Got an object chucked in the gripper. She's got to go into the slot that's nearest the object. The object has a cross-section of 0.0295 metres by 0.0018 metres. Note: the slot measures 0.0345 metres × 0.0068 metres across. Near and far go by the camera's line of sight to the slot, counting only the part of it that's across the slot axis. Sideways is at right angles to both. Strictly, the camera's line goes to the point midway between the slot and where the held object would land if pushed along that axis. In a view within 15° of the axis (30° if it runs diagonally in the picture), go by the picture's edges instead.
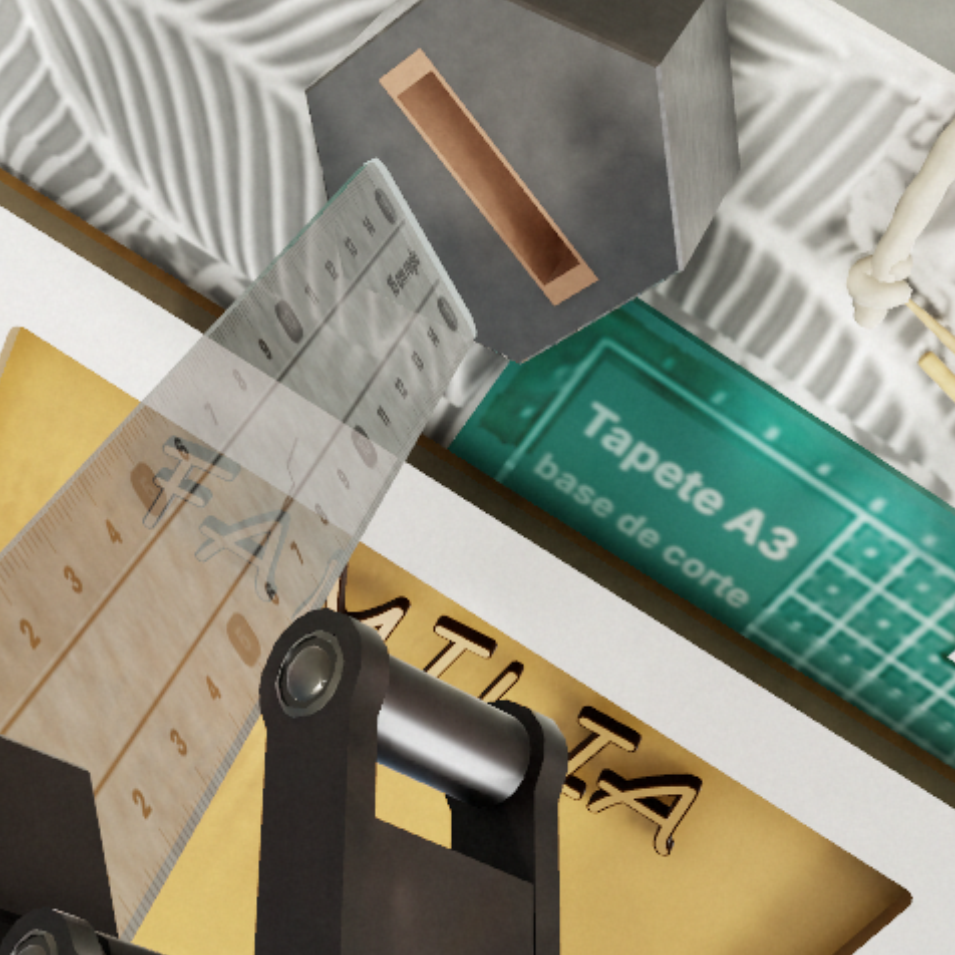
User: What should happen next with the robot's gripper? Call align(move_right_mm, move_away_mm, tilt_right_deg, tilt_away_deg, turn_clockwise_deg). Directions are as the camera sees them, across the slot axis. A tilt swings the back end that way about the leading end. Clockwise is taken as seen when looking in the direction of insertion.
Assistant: align(1.6, -11.9, -1, 13, -7)
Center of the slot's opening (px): [488, 180]
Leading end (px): [424, 245]
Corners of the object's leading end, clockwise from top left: [368, 162], [379, 156], [477, 327], [467, 332]
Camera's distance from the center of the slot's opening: 28.6 cm
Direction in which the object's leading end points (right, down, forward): [0.32, -0.43, 0.84]
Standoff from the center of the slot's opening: 5 mm
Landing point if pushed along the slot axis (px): [435, 231]
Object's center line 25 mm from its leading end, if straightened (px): [359, 327]
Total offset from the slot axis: 12 mm
